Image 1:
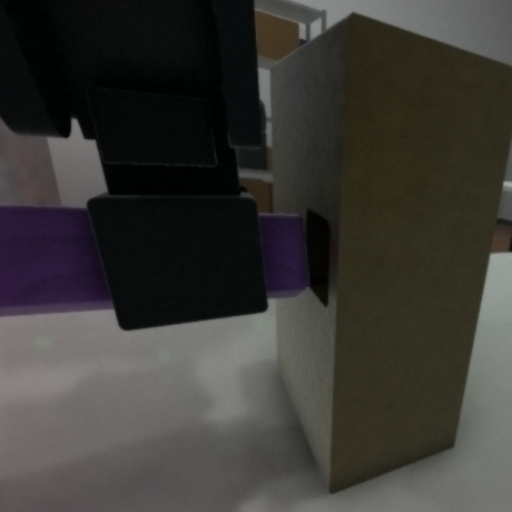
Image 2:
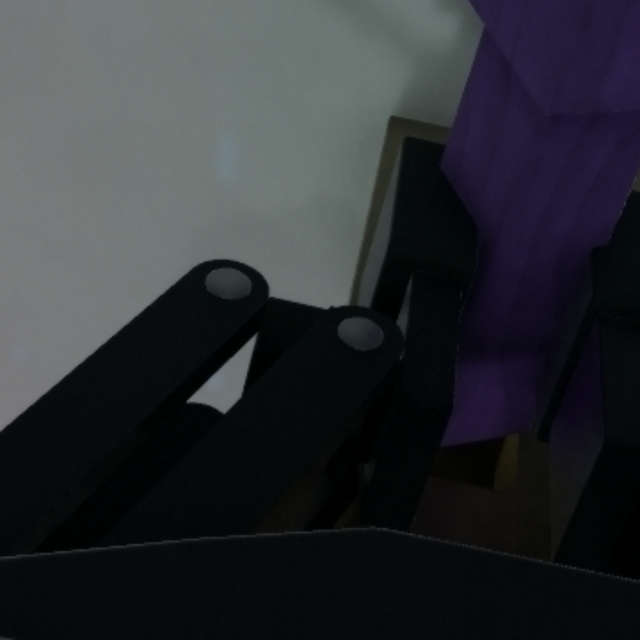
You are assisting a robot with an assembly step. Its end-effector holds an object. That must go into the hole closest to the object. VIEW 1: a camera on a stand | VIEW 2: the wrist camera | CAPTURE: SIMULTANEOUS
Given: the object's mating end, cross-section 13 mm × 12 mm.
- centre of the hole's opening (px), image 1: (316, 256)
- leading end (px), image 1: (301, 258)
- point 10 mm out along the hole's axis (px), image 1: (257, 258)
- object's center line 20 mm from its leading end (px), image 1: (168, 260)
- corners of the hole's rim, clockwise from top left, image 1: (306, 206), (330, 222), (327, 310), (305, 282)
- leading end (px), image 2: (452, 395)
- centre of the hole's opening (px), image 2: (446, 415)
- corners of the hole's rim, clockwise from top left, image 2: (383, 344), (523, 372), (514, 493), (360, 463)
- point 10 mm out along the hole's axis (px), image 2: (466, 343)
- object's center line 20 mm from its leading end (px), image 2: (508, 244)
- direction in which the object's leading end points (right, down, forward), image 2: [-0.27, 0.78, 0.56]
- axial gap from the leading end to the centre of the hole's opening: 0.003 m
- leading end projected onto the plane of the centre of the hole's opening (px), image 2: (447, 413)
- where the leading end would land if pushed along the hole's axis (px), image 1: (316, 257)
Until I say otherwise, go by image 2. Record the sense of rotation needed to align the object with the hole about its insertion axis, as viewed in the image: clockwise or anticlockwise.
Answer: clockwise
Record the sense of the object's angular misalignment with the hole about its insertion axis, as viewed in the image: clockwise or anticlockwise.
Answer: anticlockwise
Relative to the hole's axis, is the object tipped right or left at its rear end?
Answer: right
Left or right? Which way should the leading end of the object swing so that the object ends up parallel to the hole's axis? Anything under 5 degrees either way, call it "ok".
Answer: ok
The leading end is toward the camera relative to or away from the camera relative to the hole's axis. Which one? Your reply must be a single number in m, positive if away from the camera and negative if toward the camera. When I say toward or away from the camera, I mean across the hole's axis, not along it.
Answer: 0.000
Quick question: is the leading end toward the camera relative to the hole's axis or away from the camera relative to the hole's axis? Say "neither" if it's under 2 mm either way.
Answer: neither
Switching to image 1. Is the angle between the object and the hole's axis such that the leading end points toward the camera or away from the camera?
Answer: toward
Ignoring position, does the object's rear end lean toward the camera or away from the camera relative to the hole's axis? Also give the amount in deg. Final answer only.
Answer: 4 degrees away
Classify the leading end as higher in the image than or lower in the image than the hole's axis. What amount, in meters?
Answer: 0.000 m
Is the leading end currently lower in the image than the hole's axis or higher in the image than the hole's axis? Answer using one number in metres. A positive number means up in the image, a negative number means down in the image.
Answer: 0.000
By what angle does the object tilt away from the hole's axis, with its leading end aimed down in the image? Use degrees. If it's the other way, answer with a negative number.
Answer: 1
